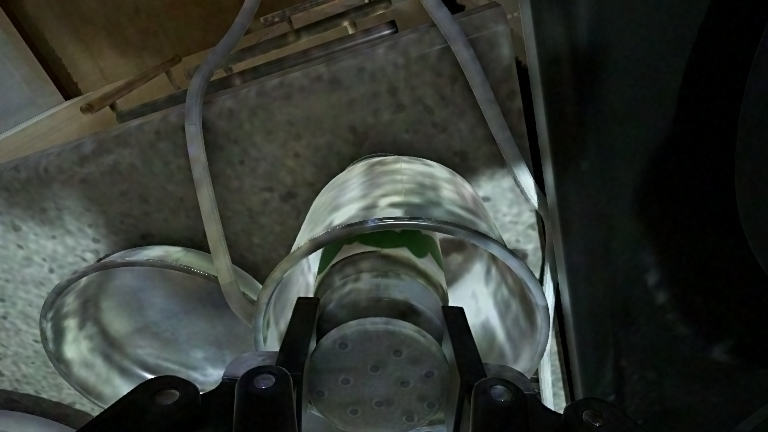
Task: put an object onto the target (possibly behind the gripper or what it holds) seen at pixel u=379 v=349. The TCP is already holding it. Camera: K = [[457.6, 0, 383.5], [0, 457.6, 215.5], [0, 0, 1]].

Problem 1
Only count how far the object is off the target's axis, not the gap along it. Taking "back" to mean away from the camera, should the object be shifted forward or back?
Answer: back
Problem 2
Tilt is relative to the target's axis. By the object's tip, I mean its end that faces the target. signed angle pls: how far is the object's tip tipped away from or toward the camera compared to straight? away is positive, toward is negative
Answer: +7°
